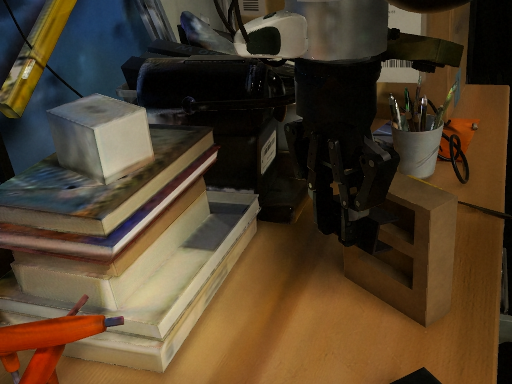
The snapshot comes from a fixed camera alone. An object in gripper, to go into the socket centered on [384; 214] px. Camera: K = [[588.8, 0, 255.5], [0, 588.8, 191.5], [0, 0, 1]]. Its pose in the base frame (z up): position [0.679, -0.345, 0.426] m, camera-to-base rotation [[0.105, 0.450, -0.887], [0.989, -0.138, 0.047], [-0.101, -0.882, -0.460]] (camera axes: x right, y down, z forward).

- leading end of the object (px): (368, 219)
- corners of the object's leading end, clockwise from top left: (346, 191), (399, 217), (392, 250), (341, 222)
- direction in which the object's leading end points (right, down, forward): [0.80, -0.12, 0.59]
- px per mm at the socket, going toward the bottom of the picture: 1.0
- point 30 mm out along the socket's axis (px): (363, 224)
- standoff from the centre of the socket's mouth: 5.6 mm
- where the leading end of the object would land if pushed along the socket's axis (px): (372, 218)

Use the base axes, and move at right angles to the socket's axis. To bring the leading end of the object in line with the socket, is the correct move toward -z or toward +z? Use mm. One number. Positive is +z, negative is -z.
+11.4

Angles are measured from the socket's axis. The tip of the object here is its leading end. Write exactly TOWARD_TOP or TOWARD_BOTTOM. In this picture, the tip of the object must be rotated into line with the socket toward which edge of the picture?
TOWARD_TOP

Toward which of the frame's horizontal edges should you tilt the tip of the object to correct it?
Toward the top edge

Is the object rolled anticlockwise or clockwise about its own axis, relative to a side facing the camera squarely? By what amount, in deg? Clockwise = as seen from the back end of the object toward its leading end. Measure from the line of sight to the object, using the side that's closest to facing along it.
31 degrees clockwise

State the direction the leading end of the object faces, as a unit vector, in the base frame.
[-0.49, 0.84, -0.25]

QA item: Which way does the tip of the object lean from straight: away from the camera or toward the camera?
The tip leans 10° away from the camera.

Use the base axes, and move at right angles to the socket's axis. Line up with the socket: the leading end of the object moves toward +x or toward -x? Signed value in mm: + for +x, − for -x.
+14.4

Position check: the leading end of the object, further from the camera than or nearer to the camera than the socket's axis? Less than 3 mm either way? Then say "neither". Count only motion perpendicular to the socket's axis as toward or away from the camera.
further

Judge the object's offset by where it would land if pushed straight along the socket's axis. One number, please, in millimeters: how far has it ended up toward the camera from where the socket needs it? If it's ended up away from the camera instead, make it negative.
-20.0 mm

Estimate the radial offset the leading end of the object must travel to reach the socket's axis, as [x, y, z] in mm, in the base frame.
[14.4, 8.1, 11.4]

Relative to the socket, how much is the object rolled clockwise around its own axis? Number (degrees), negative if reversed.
+1
